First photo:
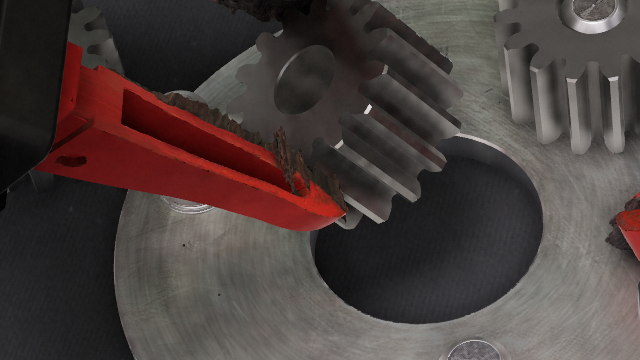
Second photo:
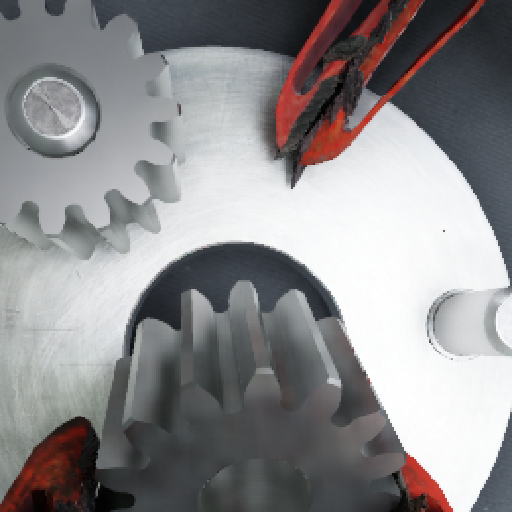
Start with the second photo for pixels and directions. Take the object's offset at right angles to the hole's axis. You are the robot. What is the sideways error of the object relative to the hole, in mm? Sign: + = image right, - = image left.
-1.8 mm
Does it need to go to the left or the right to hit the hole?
right
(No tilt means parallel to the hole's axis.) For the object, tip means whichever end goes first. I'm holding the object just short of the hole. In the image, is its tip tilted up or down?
Up
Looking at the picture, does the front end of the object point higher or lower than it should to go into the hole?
higher
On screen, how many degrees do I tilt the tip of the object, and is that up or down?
31°, down
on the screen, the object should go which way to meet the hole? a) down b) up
b
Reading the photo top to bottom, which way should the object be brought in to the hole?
Toward the top
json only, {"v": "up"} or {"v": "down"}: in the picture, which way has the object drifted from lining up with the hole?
{"v": "down"}
